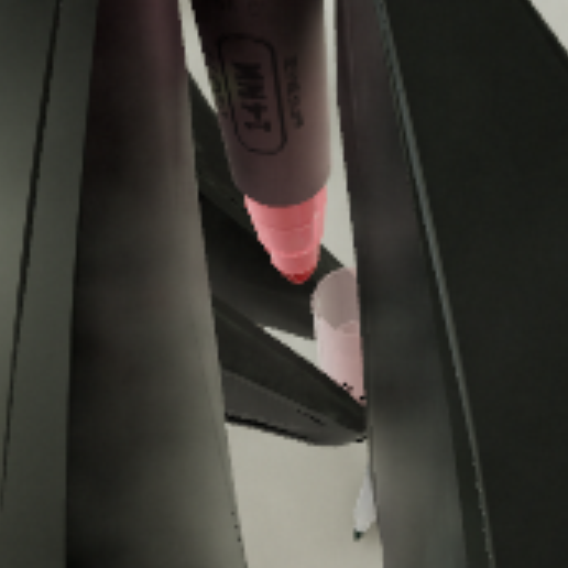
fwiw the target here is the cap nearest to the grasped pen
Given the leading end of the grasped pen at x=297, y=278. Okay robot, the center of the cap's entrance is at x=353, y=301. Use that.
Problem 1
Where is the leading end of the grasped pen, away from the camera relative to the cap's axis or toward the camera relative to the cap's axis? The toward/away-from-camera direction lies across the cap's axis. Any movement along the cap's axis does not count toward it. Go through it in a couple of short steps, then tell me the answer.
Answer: Leading end at x=297, y=278, cap at x=353, y=301
Gap along the axis ≈ 18.5 mm
Pushed straight in, it lands at x=306, y=334
Its miss has a component of 27.6 px toward the camera
Scale that way ≈ 5.8 px/mm
Offset = 27.6 / 5.8 = 4.8 mm
Answer: toward

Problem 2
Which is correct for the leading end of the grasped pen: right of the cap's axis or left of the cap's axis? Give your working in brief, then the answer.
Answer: Leading end at x=297, y=278, cap at x=353, y=301
Gap along the axis ≈ 18.5 mm
Pushed straight in, it lands at x=306, y=334
Its miss has a component of 49.6 px left
Scale that way ≈ 6.57 px/mm
Offset = 49.6 / 6.57 = 7.5 mm
Answer: left

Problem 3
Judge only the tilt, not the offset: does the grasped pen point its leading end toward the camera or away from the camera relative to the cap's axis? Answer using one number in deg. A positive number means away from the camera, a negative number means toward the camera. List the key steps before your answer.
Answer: If it were straight, the grasped pen would be seen about 28° from end-on
It's seen about 28° from end-on
Its tail end leans 28 - 28 = 0°
Answer: 0
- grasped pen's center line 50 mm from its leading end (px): x=258, y=18
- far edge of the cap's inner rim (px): x=349, y=271
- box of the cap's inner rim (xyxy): [318, 270, 388, 332]
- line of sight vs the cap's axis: 26°
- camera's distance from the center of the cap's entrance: 14.0 cm
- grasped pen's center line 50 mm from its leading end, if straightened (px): x=256, y=17
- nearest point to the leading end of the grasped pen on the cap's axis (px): x=349, y=242
